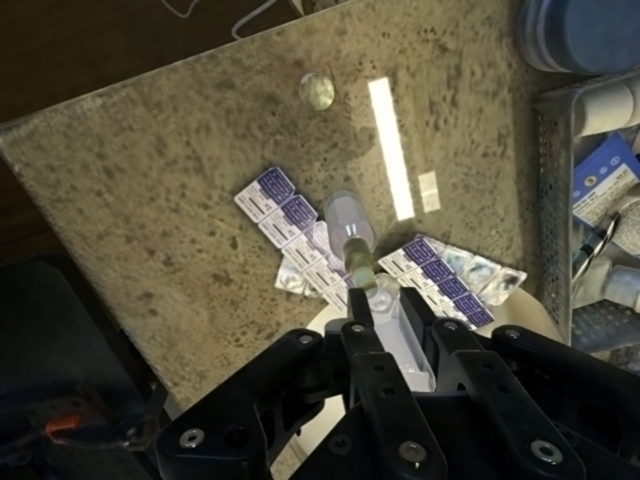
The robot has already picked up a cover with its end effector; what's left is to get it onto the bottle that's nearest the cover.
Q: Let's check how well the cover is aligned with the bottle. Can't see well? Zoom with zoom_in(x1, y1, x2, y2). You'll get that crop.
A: zoom_in(300, 250, 440, 390)
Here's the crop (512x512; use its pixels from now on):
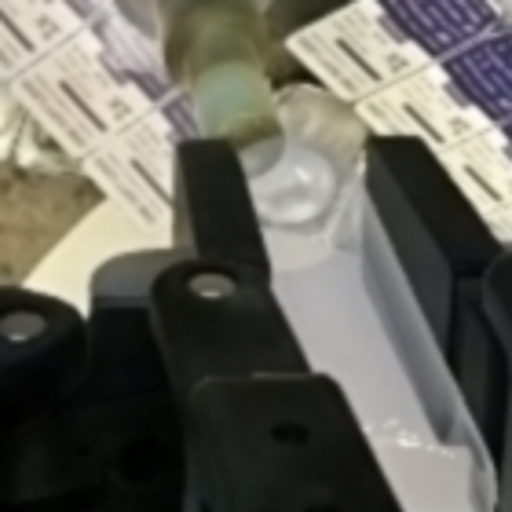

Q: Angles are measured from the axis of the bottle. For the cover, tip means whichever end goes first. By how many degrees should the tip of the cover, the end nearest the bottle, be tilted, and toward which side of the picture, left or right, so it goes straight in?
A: 2° to the right

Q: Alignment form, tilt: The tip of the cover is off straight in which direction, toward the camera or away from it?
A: The tip is off straight by 5° away from the camera.

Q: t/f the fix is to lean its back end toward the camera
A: false

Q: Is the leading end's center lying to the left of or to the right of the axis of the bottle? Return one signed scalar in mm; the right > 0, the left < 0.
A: 3.1

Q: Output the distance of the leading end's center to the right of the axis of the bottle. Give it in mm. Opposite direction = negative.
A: 3.1

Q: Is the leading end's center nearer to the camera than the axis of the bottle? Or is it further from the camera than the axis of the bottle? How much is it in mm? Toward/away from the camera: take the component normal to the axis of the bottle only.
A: nearer, 2.0 mm

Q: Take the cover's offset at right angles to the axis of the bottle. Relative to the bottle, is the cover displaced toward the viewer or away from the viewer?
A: Toward the viewer

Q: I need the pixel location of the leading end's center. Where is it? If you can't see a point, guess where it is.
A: [285, 204]

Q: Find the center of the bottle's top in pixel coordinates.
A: [246, 150]

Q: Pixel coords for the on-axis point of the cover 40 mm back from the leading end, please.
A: [358, 404]

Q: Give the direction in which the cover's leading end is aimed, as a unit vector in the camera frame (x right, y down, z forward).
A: [-0.04, -0.35, 0.94]

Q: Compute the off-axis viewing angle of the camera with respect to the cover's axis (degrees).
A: 33°

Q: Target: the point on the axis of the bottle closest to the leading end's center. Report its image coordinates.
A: [266, 222]

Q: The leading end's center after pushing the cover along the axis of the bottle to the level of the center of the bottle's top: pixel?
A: [263, 133]
